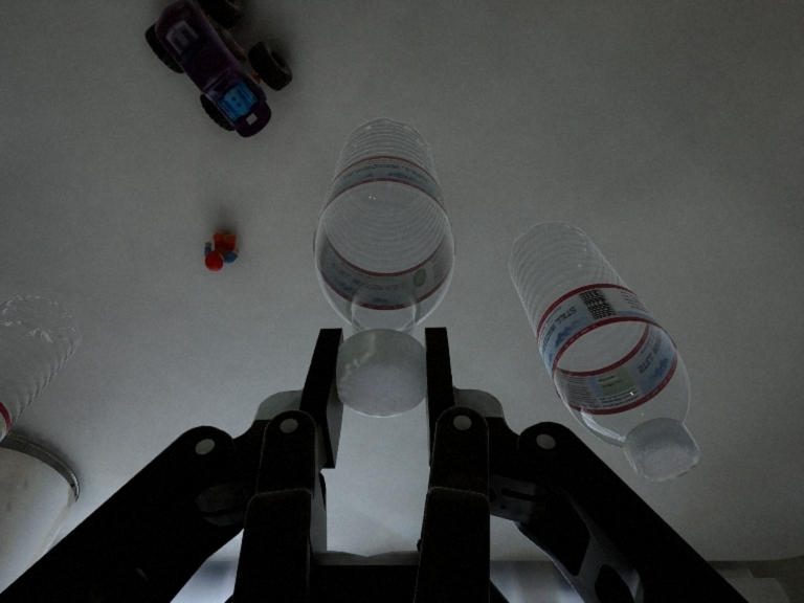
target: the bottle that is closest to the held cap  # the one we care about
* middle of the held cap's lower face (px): (382, 361)
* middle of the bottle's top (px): (383, 325)
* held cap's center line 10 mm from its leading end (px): (381, 386)
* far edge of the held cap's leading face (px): (381, 391)
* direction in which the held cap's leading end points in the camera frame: [0.00, -0.64, 0.77]
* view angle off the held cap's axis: 47°
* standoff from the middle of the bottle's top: 23 mm
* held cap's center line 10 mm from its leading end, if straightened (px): (381, 383)
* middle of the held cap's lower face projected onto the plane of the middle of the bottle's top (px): (383, 319)

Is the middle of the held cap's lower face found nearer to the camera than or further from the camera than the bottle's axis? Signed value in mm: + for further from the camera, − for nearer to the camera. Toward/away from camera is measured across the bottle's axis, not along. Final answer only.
-3

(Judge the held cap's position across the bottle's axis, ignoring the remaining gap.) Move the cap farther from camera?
Yes

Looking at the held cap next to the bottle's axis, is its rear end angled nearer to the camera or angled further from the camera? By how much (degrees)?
further, 7°

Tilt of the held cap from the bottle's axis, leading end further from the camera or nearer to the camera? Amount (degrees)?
nearer, 7°
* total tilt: 7°
